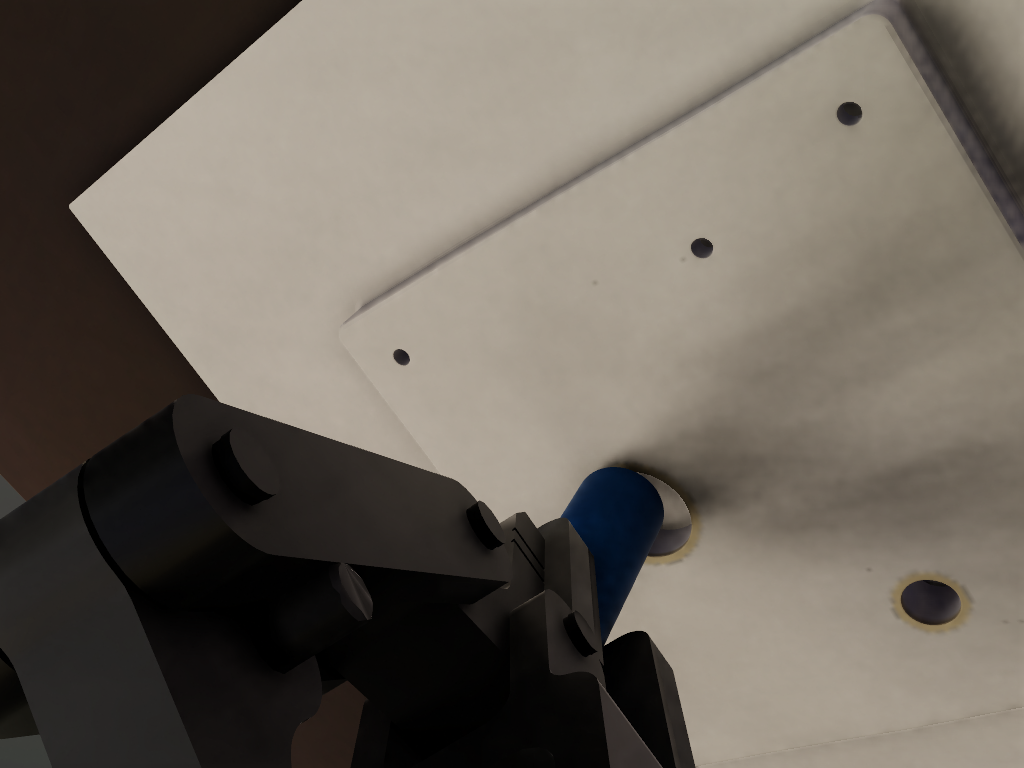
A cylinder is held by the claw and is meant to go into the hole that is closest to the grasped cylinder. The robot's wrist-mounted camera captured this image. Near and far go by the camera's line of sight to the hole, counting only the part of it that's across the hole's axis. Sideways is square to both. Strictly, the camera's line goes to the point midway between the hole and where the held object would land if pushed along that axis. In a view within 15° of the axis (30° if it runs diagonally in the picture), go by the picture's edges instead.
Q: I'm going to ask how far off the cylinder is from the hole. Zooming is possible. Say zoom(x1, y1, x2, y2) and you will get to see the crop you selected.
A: zoom(570, 410, 770, 610)
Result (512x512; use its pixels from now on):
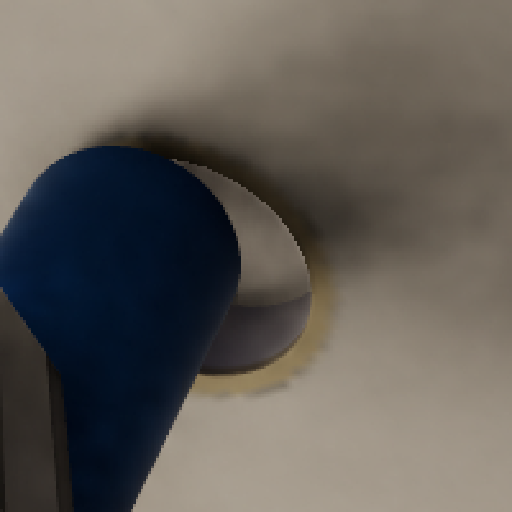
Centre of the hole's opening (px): [183, 270]
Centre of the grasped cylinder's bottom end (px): [130, 245]
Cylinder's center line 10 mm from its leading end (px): [87, 323]
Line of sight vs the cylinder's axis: 35°
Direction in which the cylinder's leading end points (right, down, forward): [0.35, -0.42, 0.84]
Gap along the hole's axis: 2.8 mm
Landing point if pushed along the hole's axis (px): [144, 221]

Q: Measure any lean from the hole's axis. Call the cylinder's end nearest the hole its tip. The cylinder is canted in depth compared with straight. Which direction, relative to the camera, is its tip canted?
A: Away from the camera

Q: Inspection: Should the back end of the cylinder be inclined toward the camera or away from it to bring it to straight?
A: The back end should be inclined 7° away from the camera.

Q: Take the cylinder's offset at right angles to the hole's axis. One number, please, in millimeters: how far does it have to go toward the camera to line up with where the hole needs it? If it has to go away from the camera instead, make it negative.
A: -2.0 mm

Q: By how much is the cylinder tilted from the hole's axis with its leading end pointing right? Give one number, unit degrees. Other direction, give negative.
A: -1
